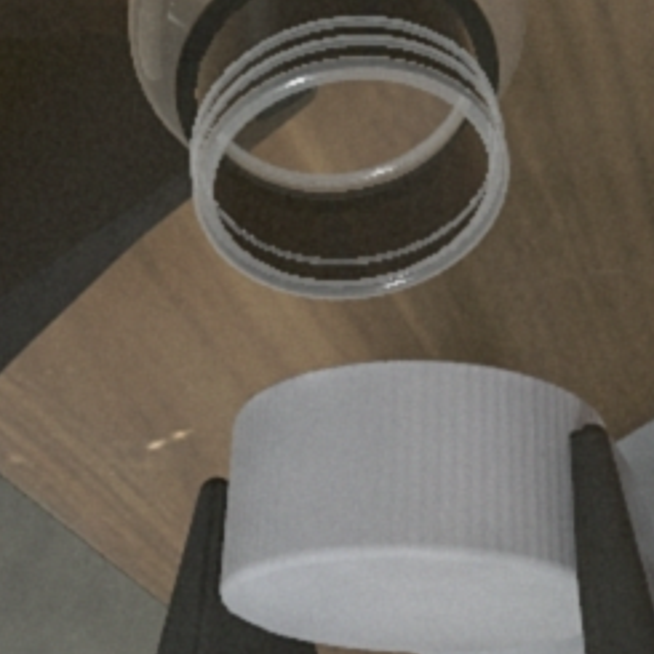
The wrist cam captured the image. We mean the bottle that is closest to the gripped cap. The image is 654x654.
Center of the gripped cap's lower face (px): [408, 431]
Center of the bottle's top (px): [352, 196]
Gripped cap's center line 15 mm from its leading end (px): [405, 578]
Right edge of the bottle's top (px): [512, 172]
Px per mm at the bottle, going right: 9.7
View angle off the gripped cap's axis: 68°
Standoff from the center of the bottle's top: 20.5 mm
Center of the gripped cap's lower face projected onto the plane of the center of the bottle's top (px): [385, 283]

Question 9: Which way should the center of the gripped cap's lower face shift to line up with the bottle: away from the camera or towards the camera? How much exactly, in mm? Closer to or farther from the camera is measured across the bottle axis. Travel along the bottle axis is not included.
Towards, 13.8 mm

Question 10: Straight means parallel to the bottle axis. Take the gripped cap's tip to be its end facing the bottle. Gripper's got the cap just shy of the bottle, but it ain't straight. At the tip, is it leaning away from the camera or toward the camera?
Toward

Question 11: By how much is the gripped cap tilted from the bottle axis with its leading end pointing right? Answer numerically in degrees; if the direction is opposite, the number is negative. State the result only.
9

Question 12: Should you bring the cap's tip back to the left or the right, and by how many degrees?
The left, 9°
